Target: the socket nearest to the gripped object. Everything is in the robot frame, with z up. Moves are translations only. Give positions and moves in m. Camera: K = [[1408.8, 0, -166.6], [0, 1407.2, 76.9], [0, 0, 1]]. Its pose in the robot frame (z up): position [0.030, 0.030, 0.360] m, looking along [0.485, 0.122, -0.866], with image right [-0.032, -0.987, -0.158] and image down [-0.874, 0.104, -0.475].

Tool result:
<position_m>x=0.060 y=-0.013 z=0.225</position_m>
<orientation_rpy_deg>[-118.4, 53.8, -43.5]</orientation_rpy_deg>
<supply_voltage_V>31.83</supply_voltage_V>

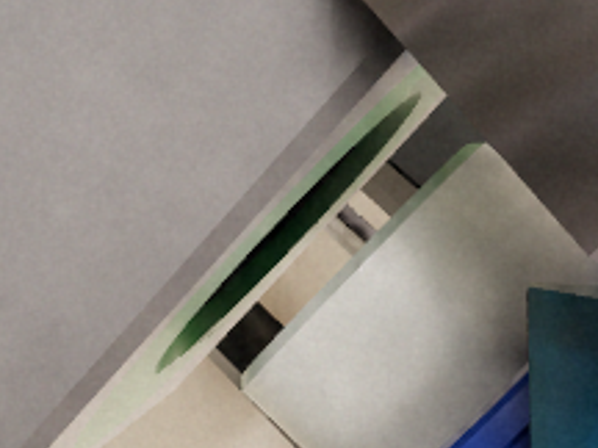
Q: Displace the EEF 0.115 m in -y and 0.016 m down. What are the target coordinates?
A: x=0.060 y=-0.128 z=0.209
